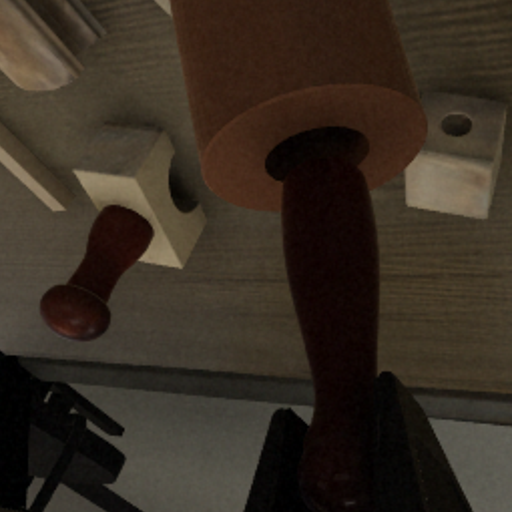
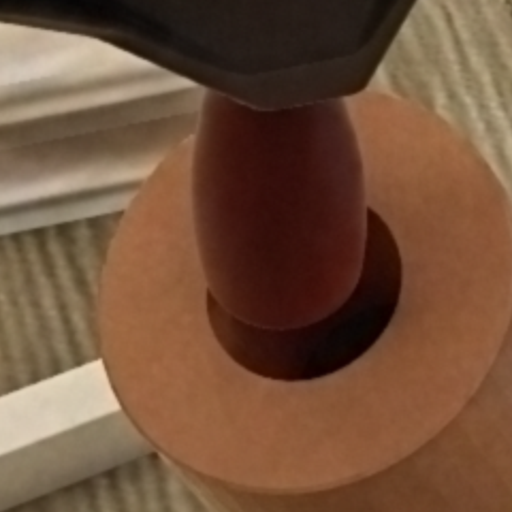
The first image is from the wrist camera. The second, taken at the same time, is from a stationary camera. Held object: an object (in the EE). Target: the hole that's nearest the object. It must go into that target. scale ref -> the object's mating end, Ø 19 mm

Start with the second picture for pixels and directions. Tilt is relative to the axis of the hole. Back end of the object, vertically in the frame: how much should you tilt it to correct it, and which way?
6°, down
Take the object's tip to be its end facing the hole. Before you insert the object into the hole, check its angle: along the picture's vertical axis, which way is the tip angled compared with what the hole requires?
Down
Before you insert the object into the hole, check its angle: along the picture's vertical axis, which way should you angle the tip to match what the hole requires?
Up
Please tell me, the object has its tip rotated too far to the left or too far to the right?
Too far to the left.
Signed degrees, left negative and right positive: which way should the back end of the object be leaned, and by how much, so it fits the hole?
-16°
